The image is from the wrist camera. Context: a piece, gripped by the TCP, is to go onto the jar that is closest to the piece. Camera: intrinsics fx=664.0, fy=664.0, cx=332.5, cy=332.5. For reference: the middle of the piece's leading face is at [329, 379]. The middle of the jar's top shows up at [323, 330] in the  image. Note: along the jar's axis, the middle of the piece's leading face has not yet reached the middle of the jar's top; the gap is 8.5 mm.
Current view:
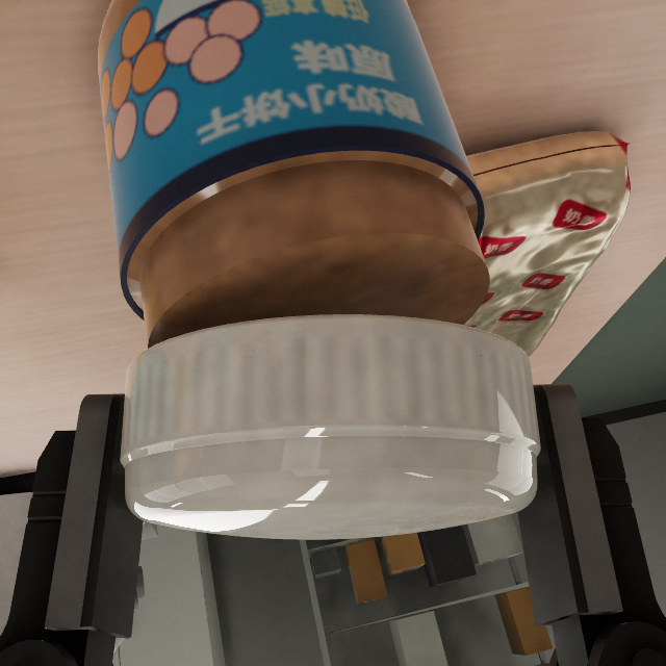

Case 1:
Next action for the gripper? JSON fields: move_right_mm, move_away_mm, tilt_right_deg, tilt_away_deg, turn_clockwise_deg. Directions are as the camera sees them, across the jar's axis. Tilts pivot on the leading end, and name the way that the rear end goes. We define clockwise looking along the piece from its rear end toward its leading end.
{"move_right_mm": 1.0, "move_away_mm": -2.7, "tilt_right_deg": 12, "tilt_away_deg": -5, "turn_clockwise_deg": 0}
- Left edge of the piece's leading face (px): [138, 387]
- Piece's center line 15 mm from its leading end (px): [331, 463]
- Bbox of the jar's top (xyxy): [147, 232, 490, 395]
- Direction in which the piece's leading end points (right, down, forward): [-0.03, -0.95, 0.31]
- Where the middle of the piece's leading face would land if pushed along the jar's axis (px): [319, 337]
